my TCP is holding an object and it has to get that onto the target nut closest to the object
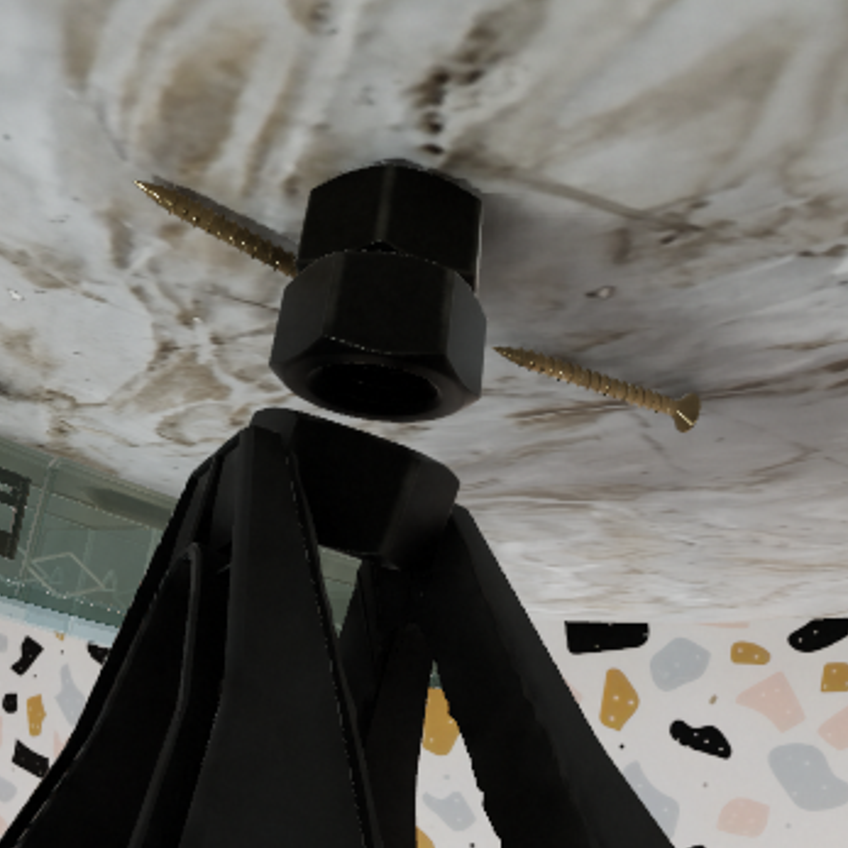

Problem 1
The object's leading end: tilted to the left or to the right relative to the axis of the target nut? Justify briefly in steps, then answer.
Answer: Leading end at (360, 438)
10 mm back along its center line: (329, 524)
If it were straight, that would be at (346, 527)
The difference has a component of 17.2 px to the left
At about 9.42 px/mm, that's 17.2 / 9.42 = 1.8 mm
Its rear end leans asin(1.8 / 10) = 10° that way, so its leading end points to the right
So: right
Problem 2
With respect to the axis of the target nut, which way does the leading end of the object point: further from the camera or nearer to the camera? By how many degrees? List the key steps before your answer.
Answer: If it were straight, the object would be seen about 73° from end-on
It's seen about 85° from end-on
Its rear end leans 85 - 73 = 12° further from the camera, so its leading end points nearer to the camera
So: 12° nearer
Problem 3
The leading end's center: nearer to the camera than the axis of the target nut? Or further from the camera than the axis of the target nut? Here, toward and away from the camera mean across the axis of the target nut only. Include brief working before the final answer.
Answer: Leading end at (360, 438), target nut at (373, 392)
Gap along the axis ≈ 5.0 mm
Pushed straight on, it lands at (366, 396)
Its miss has a component of 4.9 px further from the camera
Scale that way ≈ 3.17 px/mm
Offset = 4.9 / 3.17 = 1.5 mm
So: further
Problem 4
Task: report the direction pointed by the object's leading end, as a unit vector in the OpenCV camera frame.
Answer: [0.34, -0.91, 0.25]
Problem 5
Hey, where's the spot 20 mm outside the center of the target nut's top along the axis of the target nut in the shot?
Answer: (344, 572)
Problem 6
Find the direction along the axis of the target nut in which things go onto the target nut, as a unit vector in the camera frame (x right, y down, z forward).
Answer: [0.16, -0.87, 0.46]
